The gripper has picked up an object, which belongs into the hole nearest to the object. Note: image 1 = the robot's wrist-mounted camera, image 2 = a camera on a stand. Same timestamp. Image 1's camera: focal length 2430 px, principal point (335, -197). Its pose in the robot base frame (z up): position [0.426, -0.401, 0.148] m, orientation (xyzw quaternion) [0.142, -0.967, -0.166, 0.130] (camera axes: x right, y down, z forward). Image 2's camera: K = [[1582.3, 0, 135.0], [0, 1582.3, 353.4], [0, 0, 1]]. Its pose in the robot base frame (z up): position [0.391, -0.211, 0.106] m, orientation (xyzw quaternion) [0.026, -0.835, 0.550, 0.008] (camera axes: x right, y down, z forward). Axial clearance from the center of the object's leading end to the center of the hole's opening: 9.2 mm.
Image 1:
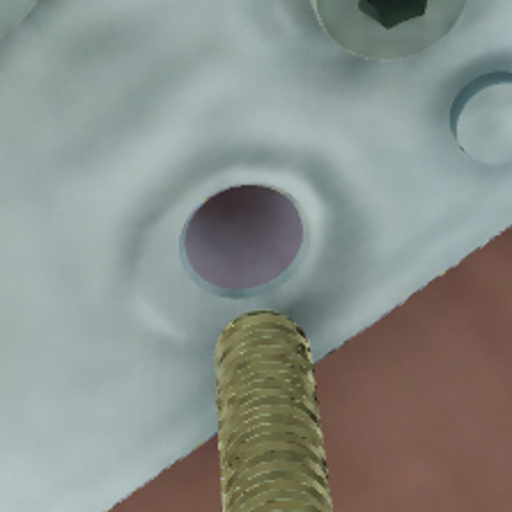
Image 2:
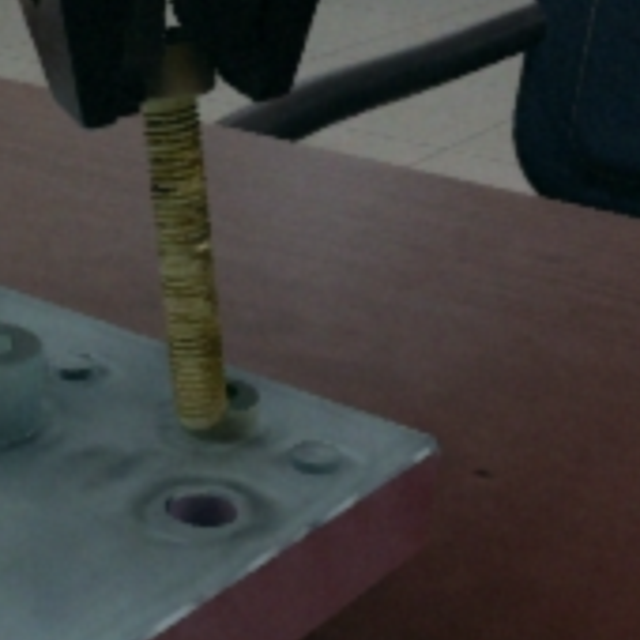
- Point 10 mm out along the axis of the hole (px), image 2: (210, 410)
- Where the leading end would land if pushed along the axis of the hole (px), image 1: (231, 247)
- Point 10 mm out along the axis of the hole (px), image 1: (279, 344)
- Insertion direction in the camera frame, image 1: [-0.21, -0.36, 0.91]
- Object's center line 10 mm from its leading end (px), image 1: (271, 446)
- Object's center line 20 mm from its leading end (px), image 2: (180, 207)

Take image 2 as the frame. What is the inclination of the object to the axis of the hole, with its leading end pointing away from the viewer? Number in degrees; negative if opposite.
-2

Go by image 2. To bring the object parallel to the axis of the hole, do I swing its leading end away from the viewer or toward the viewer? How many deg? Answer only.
Away, 2°
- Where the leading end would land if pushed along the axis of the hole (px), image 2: (197, 510)
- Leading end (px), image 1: (262, 342)

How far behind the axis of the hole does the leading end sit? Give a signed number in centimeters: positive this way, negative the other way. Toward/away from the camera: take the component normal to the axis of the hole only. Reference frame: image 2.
-0.1
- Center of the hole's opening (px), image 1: (245, 241)
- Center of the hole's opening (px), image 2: (203, 507)
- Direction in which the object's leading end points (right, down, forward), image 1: [-0.07, -0.28, 0.96]
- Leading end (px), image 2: (203, 421)

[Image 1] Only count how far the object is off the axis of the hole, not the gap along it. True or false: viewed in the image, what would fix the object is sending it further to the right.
True

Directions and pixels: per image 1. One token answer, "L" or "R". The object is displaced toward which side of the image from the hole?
L
